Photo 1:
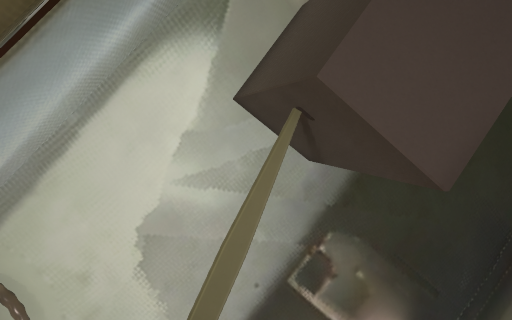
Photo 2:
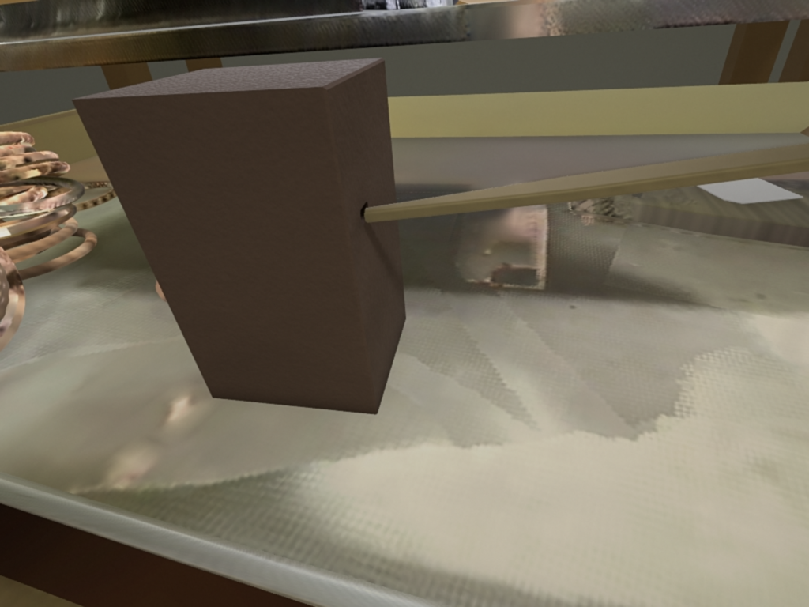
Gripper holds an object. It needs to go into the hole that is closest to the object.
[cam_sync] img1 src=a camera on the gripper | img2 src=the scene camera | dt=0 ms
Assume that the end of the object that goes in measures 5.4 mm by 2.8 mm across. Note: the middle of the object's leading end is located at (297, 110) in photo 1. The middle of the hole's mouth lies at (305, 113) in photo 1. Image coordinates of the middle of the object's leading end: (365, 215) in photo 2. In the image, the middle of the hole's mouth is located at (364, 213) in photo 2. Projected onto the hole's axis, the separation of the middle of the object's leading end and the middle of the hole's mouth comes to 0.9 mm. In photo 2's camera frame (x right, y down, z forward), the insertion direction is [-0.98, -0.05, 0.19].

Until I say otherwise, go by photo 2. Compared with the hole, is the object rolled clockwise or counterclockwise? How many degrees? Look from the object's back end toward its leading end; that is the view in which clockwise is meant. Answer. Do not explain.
Counterclockwise, 5°

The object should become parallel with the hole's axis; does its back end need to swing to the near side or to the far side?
Near side
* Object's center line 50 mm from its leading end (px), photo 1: (220, 278)
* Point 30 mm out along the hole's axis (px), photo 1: (242, 200)
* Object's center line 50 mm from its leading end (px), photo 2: (606, 183)
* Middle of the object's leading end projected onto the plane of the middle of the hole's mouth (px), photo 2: (361, 215)
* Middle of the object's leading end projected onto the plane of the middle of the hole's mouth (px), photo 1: (299, 107)

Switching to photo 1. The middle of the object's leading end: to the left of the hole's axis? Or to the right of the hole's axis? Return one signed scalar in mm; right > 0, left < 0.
-2.4

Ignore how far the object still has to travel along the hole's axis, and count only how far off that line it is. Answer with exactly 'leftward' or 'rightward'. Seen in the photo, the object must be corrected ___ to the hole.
rightward
